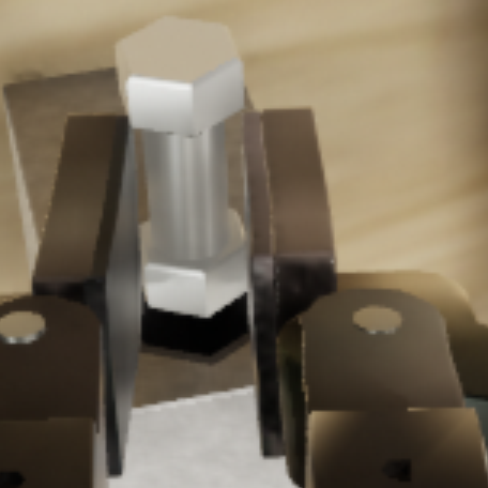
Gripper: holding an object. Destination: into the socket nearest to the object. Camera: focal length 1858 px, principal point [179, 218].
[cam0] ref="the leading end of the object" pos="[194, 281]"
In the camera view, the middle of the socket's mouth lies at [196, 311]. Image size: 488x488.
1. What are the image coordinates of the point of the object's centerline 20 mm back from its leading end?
[184, 137]
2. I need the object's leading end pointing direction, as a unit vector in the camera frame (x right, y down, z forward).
[0.06, 0.77, 0.63]
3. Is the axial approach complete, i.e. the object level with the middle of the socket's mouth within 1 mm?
No
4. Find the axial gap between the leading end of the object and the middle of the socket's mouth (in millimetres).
10.2
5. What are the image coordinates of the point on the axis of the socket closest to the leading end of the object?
[190, 244]
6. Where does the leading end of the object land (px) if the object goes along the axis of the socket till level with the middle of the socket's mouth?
[200, 350]
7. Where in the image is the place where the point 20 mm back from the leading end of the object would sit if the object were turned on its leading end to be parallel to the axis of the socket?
[183, 135]
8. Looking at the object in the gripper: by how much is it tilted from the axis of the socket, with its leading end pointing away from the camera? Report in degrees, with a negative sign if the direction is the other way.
+1
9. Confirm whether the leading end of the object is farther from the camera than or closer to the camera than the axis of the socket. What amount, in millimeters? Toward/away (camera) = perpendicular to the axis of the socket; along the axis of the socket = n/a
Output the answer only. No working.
6.7 mm closer
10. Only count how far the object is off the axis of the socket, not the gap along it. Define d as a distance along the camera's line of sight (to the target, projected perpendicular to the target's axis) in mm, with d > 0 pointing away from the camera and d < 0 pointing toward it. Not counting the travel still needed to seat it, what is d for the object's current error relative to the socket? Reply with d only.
-6.7
